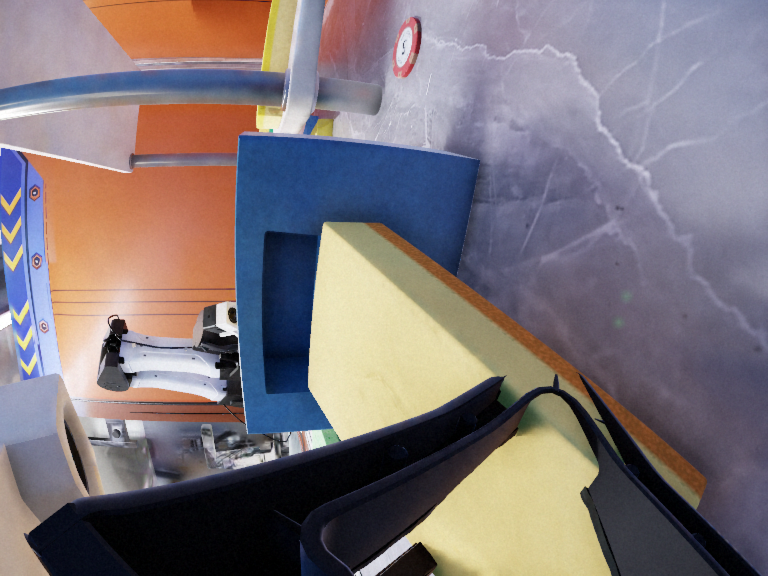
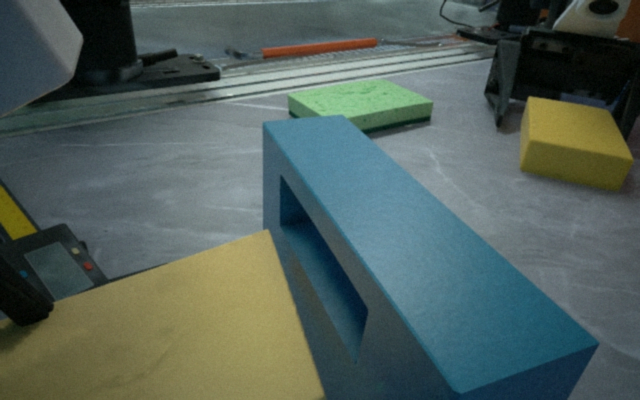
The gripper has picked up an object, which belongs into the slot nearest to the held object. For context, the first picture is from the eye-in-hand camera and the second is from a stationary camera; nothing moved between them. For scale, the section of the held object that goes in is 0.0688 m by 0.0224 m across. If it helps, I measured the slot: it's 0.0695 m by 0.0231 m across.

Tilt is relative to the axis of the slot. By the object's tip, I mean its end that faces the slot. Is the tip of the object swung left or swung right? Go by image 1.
It's swung left.
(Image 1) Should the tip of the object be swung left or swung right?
It should be swung right.
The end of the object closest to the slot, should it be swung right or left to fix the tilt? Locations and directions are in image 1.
It should be swung right.
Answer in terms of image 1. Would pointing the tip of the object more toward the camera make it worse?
Yes
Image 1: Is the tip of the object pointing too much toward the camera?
Yes
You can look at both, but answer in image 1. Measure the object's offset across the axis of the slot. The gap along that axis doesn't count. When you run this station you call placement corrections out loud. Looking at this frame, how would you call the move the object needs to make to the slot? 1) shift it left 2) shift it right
1
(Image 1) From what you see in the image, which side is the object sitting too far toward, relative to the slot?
The right
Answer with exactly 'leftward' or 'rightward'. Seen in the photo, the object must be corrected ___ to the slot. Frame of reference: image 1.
leftward
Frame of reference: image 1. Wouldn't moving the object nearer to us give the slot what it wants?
No
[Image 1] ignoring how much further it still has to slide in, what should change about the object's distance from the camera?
make it farther
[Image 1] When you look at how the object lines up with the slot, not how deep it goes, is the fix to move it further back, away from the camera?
Yes
